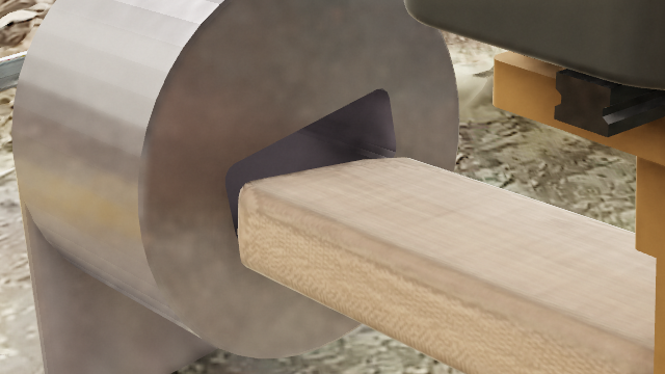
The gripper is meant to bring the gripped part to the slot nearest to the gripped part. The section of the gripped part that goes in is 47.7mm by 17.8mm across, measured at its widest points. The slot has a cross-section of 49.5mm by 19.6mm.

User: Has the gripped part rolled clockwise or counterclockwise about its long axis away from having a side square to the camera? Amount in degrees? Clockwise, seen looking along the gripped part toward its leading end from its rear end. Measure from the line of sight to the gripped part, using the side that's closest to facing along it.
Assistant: counterclockwise, 25.8 degrees
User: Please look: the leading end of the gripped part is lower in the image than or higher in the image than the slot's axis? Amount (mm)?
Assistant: lower, 8.4 mm
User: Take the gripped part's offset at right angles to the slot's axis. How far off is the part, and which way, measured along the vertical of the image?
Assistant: 8.4 mm toward the bottom
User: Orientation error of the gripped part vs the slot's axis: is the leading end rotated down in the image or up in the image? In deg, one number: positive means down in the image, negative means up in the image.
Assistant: 0.5
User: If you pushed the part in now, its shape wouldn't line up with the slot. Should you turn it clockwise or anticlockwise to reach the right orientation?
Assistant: Turn it anticlockwise.
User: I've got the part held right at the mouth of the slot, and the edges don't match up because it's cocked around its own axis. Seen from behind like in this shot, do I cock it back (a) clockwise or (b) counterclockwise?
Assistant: b
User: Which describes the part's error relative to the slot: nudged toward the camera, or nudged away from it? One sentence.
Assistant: It's nudged toward the camera.
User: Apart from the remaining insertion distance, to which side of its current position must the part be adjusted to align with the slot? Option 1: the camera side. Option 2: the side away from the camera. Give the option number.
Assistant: 2
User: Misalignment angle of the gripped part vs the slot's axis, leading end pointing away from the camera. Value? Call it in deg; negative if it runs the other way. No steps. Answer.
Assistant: 0.9
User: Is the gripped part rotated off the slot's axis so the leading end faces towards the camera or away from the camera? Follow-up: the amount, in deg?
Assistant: away, 0.9 degrees
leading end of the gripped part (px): x=306, y=200
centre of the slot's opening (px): x=315, y=164
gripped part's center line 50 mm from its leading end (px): x=467, y=263
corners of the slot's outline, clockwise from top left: x=220, y=170, x=386, y=84, x=399, y=158, x=239, y=248
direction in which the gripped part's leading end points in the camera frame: [-0.63, -0.23, 0.74]
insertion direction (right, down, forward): [-0.64, -0.24, 0.73]
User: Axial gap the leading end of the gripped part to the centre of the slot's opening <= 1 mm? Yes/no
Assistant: no
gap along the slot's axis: 10.1 mm
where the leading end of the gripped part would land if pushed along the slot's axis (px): x=278, y=189
